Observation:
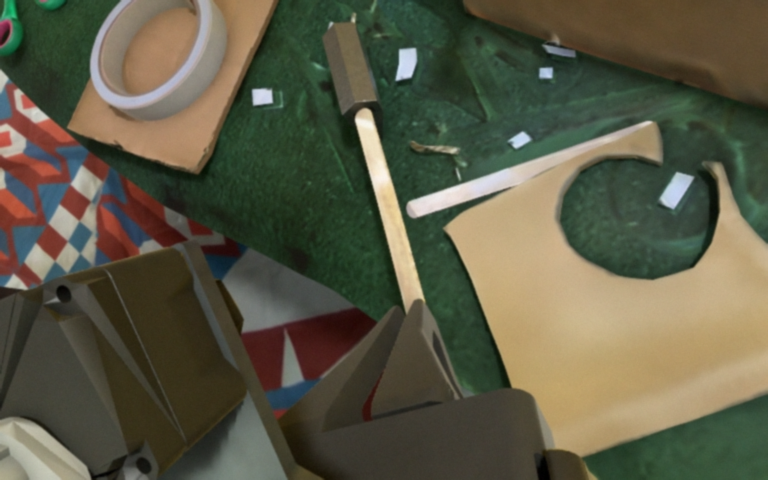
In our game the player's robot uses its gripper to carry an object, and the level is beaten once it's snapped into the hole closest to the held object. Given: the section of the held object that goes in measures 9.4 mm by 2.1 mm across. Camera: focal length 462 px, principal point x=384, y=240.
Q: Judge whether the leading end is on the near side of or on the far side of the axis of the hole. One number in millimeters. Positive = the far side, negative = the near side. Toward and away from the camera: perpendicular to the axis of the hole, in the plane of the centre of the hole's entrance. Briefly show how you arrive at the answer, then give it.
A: Leading end at x=361, y=110, hole at x=363, y=113
Gap along the axis ≈ 2.2 mm
Pushed straight in, it lands at x=360, y=106
Its miss has a component of 6.7 px to the near side
Scale that way ≈ 1.18 px/mm
Offset = 6.7 / 1.18 = 5.7 mm
=> -5.7

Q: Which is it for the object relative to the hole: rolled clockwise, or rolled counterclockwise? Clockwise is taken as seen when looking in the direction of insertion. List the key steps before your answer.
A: Across its leading end, its midline runs from x=356, y=114 to x=367, y=106
Matched to the hole, that would run from x=354, y=113 to x=368, y=107
So it's rolled about 19° counterclockwise
=> counterclockwise

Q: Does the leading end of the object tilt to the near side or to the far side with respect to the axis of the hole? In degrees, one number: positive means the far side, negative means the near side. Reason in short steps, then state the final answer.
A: Leading end at x=361, y=110
50 mm back along its center line: x=386, y=201
If it were straight, that would be at x=386, y=202
The difference has a component of 0.5 px to the near side
At about 0.86 px/mm, that's 0.5 / 0.86 = 0.6 mm
Its rear end leans asin(0.6 / 50) = 1° that way, so its leading end points to the far side
=> 1
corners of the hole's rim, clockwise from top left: x=350, y=115, x=372, y=106, x=375, y=110, x=354, y=119
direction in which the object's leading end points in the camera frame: [-0.24, -0.91, 0.33]
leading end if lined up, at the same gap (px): x=364, y=116
